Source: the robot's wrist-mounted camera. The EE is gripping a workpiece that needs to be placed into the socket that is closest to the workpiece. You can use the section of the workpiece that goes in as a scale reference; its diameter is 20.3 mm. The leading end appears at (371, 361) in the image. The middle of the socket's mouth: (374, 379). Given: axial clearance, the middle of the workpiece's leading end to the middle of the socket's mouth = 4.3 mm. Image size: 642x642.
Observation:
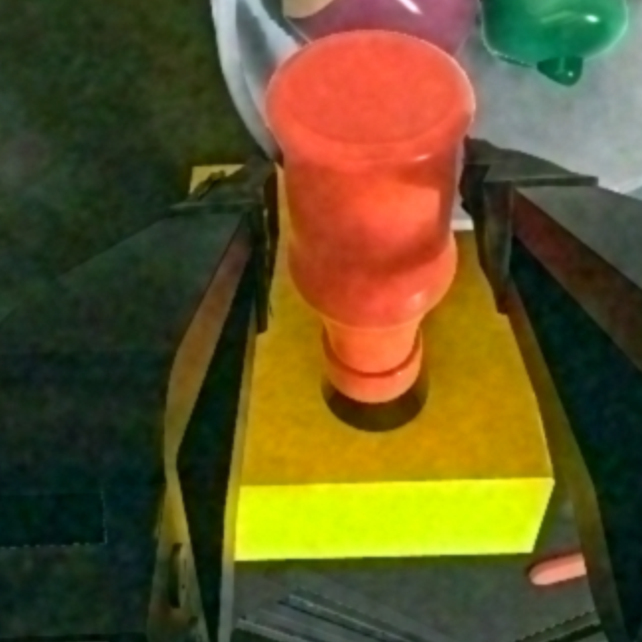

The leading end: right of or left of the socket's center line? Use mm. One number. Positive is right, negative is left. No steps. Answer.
-0.5
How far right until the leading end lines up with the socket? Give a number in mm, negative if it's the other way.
0.5
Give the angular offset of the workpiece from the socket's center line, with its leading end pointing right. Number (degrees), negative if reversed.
0
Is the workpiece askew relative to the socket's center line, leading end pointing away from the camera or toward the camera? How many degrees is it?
Toward, 1°
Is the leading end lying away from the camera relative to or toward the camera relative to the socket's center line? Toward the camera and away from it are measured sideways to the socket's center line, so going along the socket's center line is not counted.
Away
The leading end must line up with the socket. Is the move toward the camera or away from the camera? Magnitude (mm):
Toward, 1.9 mm
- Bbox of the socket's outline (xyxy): [320, 332, 429, 432]
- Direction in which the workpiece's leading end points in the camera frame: [0.06, 0.75, 0.66]
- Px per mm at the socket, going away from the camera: 4.3
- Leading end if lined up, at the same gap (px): (374, 369)
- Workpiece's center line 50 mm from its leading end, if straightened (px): (371, 203)
